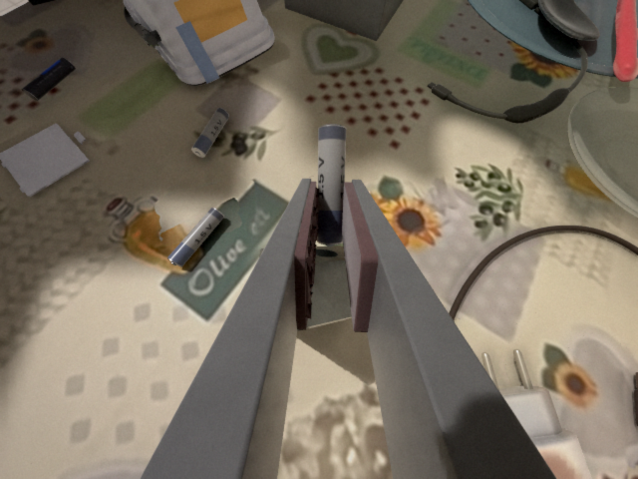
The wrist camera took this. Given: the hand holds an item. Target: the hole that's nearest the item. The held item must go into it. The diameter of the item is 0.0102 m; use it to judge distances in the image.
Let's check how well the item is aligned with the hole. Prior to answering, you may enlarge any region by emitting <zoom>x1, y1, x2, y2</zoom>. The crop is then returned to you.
<zoom>260, 160, 400, 300</zoom>
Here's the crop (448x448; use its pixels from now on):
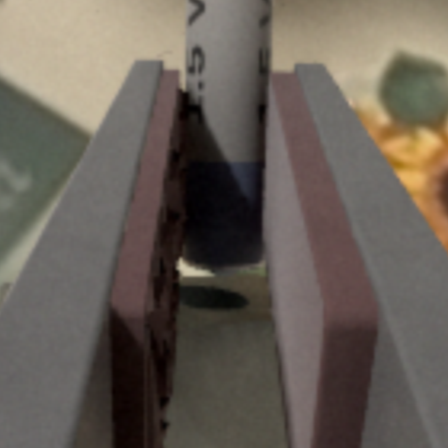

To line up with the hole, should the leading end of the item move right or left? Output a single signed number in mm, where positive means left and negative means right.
2.0

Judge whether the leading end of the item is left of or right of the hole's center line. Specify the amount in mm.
right, 2.0 mm

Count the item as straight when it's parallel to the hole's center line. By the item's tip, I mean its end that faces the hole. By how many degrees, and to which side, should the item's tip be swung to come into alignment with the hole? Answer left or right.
5 degrees, left

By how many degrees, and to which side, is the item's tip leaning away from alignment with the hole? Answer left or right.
5 degrees, right

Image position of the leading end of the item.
(223, 273)

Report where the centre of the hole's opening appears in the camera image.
(204, 296)

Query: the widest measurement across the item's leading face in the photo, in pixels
82 px

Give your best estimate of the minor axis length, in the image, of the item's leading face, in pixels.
17 px

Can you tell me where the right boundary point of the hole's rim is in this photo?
(249, 302)

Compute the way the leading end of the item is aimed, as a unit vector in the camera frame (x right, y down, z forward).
[-0.01, 0.98, 0.19]

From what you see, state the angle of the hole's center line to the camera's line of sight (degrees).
75 degrees

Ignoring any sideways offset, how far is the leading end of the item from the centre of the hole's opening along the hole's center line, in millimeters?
3.4 mm

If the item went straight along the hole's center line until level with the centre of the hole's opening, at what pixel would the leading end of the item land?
(220, 299)

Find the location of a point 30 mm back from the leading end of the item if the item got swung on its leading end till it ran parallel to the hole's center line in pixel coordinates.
(253, 25)

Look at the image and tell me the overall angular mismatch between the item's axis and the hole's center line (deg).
5 degrees
